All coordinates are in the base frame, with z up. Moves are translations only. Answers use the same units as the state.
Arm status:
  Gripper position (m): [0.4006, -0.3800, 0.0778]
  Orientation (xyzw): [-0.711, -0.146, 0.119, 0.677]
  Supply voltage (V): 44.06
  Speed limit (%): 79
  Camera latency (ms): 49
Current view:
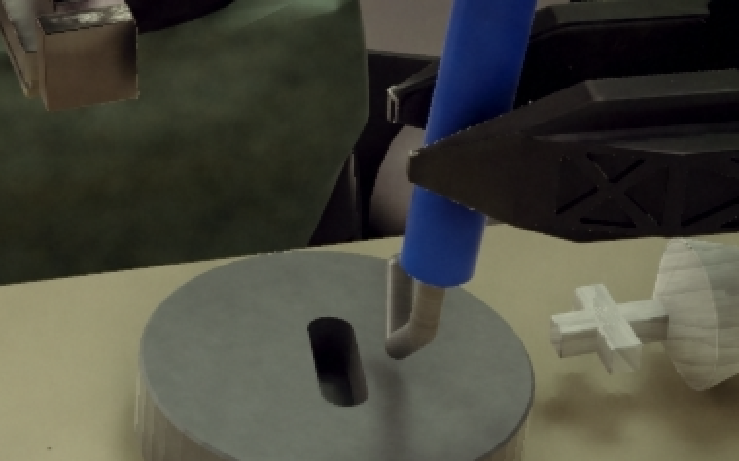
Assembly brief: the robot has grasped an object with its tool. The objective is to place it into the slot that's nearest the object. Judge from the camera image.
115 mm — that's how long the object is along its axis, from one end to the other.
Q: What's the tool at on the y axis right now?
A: -0.3800 m
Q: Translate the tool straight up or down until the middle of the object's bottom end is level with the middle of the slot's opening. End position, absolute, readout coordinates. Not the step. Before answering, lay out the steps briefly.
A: Now at [0.4006, -0.3800, 0.0778]
Move by [0.0000, 0.0000, -0.0032]
x: 0.4006 + 0.0000 = 0.4006
y: -0.3800 + 0.0000 = -0.3800
z: 0.0778 - 0.0032 = 0.0746
=> [0.4006, -0.3800, 0.0746]
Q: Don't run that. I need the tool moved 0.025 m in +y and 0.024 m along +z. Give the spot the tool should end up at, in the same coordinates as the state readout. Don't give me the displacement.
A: [0.4006, -0.3550, 0.1018]
